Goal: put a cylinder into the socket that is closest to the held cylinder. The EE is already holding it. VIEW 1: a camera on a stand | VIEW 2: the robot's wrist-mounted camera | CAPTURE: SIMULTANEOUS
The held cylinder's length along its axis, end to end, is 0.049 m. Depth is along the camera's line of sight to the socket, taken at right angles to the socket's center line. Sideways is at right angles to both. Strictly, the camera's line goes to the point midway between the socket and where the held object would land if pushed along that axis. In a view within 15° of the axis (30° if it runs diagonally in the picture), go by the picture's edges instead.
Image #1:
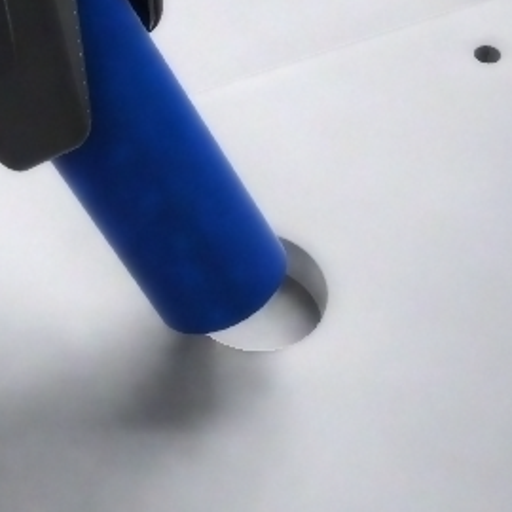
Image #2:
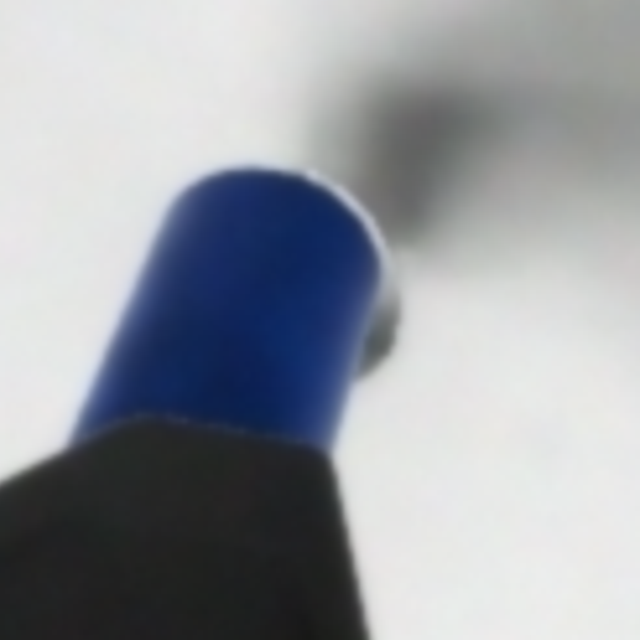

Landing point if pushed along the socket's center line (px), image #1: [221, 328]
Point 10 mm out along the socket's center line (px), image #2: [218, 320]
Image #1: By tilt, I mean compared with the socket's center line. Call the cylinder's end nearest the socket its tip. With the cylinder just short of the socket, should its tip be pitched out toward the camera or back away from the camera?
Back away from the camera
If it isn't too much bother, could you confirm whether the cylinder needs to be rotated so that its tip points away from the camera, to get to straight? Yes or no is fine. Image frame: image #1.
Yes
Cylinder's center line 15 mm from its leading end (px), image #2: [221, 393]
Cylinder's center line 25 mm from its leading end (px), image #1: [113, 120]
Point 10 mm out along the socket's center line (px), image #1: [255, 239]
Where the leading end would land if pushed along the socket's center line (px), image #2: [349, 221]
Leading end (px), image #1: [222, 284]
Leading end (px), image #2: [269, 258]
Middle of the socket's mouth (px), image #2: [305, 278]
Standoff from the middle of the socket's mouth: 9.2 mm
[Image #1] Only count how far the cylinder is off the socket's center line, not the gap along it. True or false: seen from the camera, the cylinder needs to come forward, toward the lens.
False
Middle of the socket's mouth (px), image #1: [252, 288]
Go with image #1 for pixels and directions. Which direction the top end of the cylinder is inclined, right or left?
It is inclined to the left.
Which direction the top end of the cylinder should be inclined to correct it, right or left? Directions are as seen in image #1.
It should be inclined to the right.
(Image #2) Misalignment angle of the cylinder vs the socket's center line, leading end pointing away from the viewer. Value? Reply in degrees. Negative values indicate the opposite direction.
+15.2
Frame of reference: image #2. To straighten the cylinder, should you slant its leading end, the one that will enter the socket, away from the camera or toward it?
toward
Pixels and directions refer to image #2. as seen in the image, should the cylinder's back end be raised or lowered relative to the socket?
it should be raised.
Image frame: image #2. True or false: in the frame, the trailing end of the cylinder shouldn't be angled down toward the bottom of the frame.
True
